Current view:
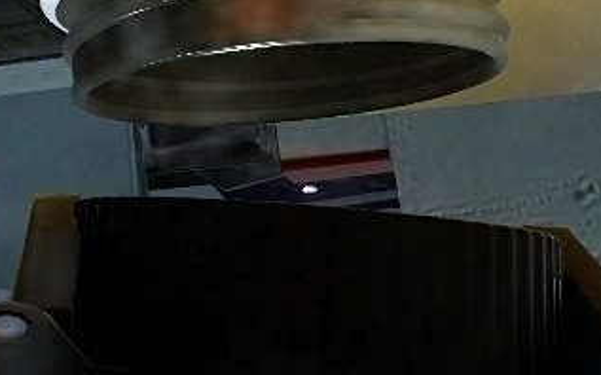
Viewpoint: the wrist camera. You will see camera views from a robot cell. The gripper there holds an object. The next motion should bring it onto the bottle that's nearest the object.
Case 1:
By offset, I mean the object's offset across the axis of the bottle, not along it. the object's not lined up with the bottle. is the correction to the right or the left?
to the left
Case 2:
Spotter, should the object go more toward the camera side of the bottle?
Yes
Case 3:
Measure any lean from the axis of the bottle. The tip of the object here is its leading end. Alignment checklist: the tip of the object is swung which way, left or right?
right
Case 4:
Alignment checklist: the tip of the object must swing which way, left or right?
left
